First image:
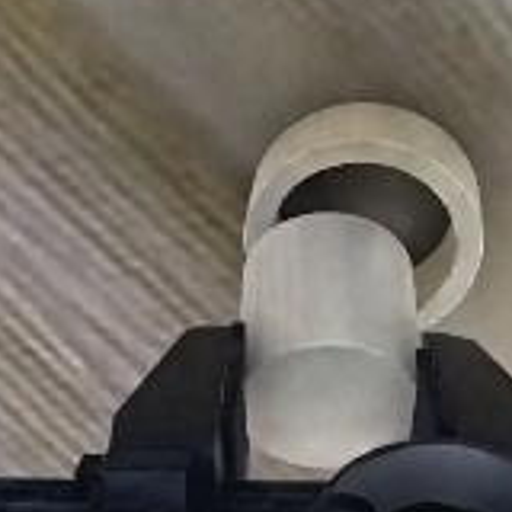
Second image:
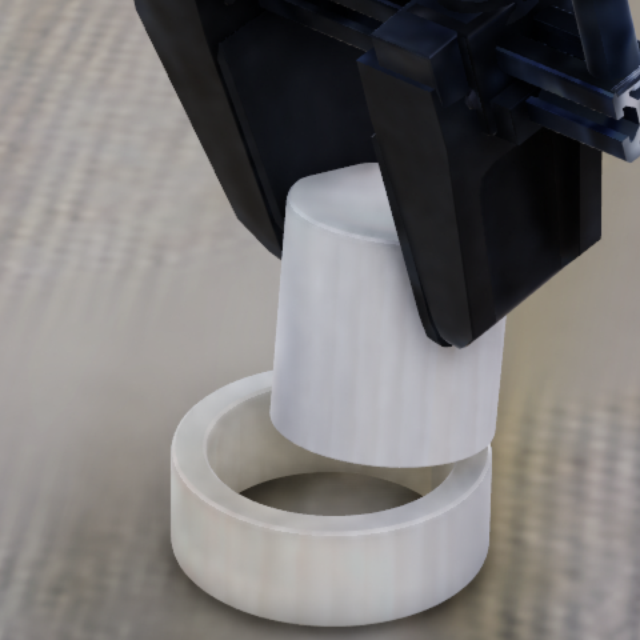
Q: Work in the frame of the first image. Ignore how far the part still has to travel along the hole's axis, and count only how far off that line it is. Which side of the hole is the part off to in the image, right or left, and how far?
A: Left, 5.5 mm
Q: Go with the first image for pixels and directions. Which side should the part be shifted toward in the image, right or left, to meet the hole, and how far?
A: Right, 5.5 mm
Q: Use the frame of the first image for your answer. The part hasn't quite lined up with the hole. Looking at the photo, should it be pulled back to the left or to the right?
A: It should be pulled back to the right.
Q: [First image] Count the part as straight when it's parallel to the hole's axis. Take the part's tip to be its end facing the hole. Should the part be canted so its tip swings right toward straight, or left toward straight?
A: Right
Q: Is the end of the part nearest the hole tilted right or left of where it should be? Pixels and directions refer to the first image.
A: left
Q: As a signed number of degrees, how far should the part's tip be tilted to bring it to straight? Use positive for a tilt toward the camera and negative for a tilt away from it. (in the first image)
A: -8.6°
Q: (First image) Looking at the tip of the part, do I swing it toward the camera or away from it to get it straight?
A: Away
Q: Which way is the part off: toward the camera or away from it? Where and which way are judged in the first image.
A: Away from the camera, 3.9 mm.
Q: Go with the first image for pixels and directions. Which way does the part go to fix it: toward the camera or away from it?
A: Toward the camera, 3.9 mm.
